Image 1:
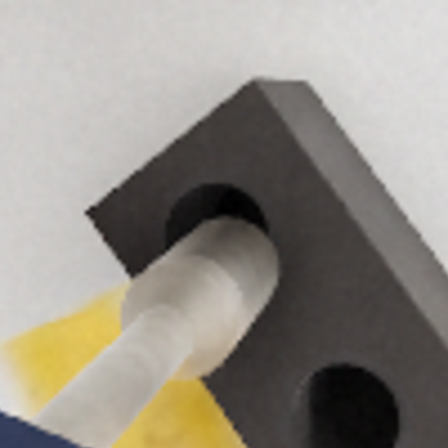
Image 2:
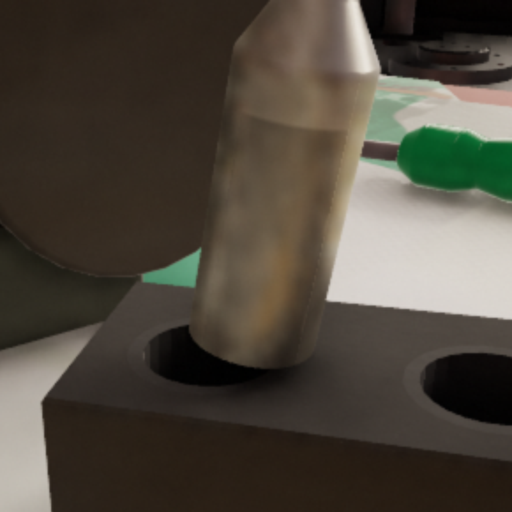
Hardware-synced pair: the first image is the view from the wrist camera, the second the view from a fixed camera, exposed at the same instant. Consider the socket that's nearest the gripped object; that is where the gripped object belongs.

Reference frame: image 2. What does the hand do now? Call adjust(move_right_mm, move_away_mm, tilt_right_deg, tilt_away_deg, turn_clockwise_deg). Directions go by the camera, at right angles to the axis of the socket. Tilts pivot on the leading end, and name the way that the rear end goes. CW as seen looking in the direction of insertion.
adjust(-5.4, 1.2, -8, 1, 0)
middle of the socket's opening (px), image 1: (215, 237)
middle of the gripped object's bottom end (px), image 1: (229, 266)
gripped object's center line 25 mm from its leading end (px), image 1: (194, 304)
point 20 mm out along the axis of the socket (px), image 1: (174, 249)
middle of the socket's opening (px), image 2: (210, 352)
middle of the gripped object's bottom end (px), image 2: (251, 338)
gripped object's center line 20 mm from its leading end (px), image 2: (279, 194)
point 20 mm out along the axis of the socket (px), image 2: (211, 210)
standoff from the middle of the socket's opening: 2.9 mm
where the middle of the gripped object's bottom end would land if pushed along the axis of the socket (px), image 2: (250, 357)
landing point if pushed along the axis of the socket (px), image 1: (234, 264)
